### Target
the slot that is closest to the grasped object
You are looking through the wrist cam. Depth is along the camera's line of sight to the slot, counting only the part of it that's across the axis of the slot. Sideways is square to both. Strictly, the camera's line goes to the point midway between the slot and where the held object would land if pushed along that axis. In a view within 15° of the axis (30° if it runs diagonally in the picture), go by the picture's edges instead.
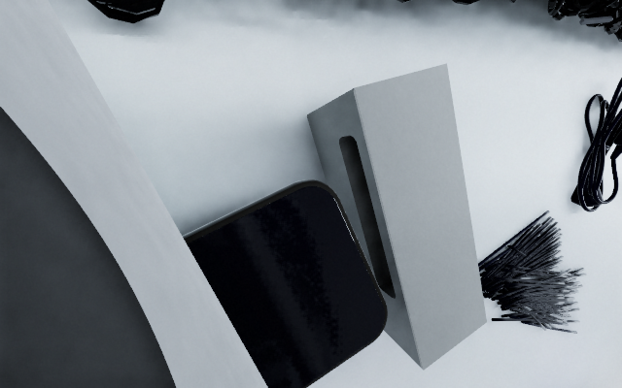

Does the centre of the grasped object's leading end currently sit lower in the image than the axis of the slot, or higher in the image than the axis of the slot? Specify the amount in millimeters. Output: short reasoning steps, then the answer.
Leading end at (359, 248), slot at (368, 221)
Gap along the axis ≈ 9.3 mm
Pushed straight in, it lands at (378, 239)
Its miss has a component of 20.3 px toward the bottom of the picture
Scale that way ≈ 2.42 px/mm
Offset = 20.3 / 2.42 = 8.4 mm
Final answer: Lower, 8.4 mm
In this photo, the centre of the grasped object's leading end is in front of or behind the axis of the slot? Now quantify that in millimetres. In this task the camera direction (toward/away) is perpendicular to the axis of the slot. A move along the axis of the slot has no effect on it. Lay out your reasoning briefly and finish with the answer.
Leading end at (359, 248), slot at (368, 221)
Gap along the axis ≈ 9.3 mm
Pushed straight in, it lands at (378, 239)
Its miss has a component of 0.4 px toward the viewer
Scale that way ≈ 1.07 px/mm
Offset = 0.4 / 1.07 = 0.4 mm
Final answer: In front, 0.4 mm
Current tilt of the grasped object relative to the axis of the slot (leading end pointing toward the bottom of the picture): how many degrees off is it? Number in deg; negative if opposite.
-3
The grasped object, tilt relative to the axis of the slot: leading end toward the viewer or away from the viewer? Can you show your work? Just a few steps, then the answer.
If it were straight, the grasped object would be seen about 68° from end-on
It's seen about 74° from end-on
Its tail end leans 74 - 68 = 6° away from the viewer, so its leading end points toward the viewer
Final answer: Toward
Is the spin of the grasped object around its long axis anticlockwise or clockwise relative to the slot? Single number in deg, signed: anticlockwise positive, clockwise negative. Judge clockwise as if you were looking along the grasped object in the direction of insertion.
7
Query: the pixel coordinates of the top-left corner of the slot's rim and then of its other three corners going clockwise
(337, 137), (354, 134), (397, 301), (378, 287)
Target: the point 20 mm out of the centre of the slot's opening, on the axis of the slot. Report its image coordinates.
(327, 240)
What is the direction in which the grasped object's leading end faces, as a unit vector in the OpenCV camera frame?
[0.88, -0.44, 0.20]
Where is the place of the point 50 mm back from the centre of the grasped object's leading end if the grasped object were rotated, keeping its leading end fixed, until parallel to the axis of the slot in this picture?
(240, 308)
